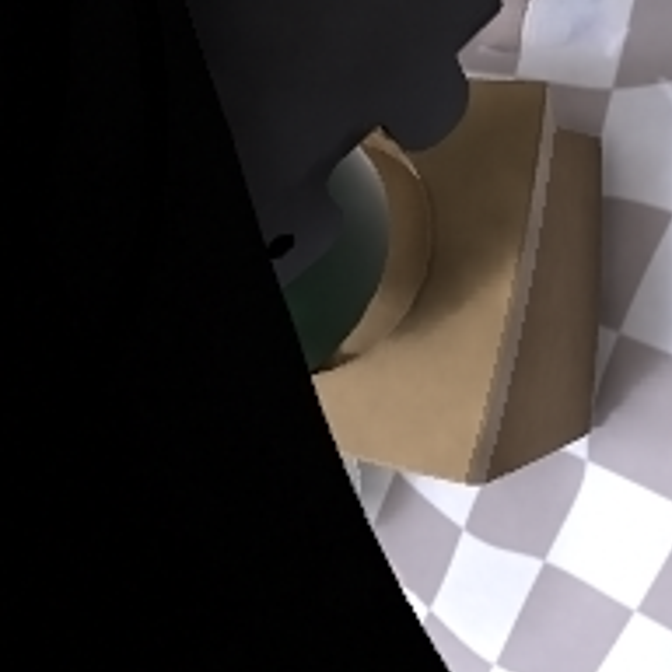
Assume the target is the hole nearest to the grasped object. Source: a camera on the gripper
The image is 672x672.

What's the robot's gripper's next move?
Swing the grasped object's rear end 6° to the right and 9° toward the bottom of the picture, pivoting on its leading end. Move the grasped object 4.0 mm to the right and 10.7 mm toward the top of the picture. Then guide it straight in.

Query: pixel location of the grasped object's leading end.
(244, 254)

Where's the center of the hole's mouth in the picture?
(296, 242)

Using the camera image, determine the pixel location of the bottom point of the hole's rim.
(304, 377)

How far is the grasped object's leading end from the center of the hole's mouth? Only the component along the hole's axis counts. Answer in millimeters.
25.7 mm

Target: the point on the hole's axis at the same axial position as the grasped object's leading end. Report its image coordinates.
(258, 208)

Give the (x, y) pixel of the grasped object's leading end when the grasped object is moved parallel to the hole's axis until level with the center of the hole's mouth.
(284, 283)
